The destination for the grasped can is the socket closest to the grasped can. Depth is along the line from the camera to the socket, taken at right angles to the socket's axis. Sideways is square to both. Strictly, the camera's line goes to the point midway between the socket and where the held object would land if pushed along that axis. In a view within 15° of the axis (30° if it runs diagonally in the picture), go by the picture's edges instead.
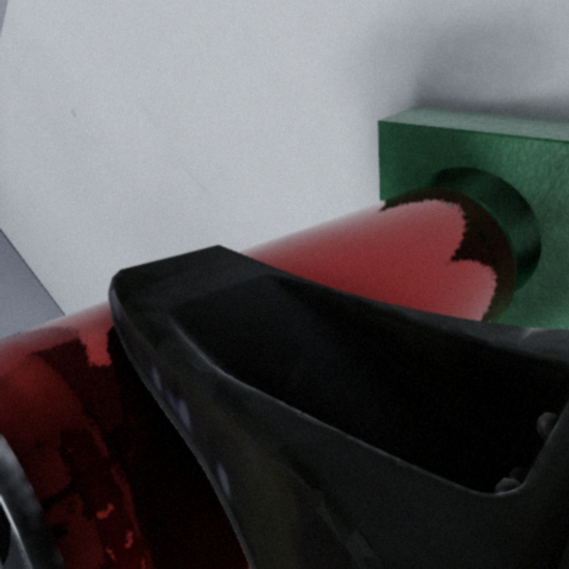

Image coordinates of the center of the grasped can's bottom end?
(450, 256)

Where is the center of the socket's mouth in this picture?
(469, 235)

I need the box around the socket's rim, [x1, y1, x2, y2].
[405, 167, 540, 299]

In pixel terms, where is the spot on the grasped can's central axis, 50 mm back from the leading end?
(376, 306)

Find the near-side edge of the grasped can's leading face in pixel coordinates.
(493, 209)

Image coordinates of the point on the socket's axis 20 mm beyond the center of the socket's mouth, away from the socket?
(450, 255)

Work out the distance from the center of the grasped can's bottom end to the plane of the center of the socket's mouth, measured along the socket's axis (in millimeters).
20.6 mm

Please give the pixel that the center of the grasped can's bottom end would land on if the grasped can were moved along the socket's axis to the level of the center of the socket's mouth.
(469, 235)

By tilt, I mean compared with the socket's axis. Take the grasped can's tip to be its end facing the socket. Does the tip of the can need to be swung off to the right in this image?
No.

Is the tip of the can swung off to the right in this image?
Yes.

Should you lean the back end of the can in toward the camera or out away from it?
away

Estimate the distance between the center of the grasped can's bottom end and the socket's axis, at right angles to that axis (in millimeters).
0.1 mm
